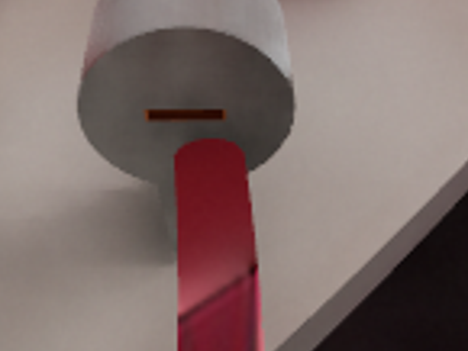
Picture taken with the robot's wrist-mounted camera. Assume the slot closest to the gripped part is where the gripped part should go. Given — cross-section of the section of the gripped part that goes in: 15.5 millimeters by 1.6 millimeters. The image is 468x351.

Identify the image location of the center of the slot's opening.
(185, 115)
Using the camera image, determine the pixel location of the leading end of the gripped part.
(210, 140)
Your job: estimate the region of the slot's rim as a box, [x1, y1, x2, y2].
[147, 109, 223, 120]
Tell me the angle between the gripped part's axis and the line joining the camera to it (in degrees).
45 degrees
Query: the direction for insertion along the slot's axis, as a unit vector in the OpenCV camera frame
[0.00, -0.76, 0.65]
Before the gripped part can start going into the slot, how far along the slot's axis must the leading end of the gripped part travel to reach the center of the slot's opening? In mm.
8.9 mm
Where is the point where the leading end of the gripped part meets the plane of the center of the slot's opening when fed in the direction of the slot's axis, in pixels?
(210, 113)
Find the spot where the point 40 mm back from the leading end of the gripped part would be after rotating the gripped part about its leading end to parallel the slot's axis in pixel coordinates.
(211, 293)
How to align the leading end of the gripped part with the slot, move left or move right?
left
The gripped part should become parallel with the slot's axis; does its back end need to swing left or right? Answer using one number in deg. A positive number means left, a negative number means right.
0
